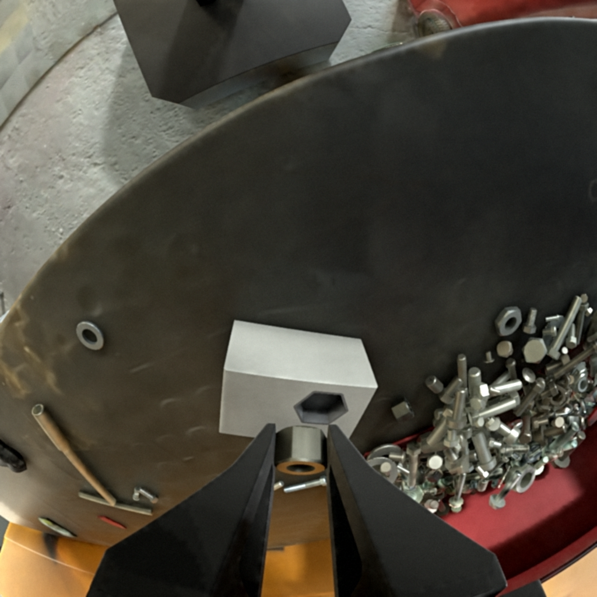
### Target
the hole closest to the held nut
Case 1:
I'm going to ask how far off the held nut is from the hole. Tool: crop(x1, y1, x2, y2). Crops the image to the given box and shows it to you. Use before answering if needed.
crop(240, 350, 400, 510)
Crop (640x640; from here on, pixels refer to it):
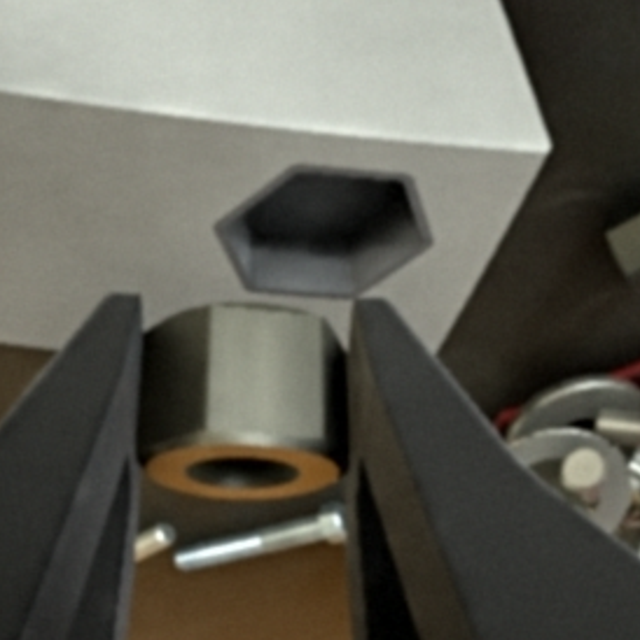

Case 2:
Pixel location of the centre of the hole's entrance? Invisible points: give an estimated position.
(325, 236)

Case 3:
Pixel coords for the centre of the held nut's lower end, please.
(245, 339)

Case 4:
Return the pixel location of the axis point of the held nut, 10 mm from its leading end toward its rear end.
(243, 439)

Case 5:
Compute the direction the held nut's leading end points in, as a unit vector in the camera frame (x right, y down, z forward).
[0.02, -0.65, 0.76]

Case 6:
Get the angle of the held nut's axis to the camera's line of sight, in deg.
66

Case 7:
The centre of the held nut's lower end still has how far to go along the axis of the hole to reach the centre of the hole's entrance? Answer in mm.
16.0 mm

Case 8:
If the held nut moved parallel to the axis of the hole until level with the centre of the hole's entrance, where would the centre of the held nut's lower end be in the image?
(235, 212)

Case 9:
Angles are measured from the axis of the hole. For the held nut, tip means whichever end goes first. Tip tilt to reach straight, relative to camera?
11° away from the camera.

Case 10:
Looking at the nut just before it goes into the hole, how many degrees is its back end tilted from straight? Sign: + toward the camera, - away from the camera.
-11°

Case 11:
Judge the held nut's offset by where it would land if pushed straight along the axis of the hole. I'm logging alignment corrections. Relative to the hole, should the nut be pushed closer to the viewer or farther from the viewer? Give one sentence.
It should be pushed farther from the viewer.

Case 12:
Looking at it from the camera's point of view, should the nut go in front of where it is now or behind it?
behind

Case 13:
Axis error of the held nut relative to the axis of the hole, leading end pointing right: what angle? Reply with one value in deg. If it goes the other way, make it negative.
5

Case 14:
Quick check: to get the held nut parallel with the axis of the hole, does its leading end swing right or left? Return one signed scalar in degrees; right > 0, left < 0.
-5
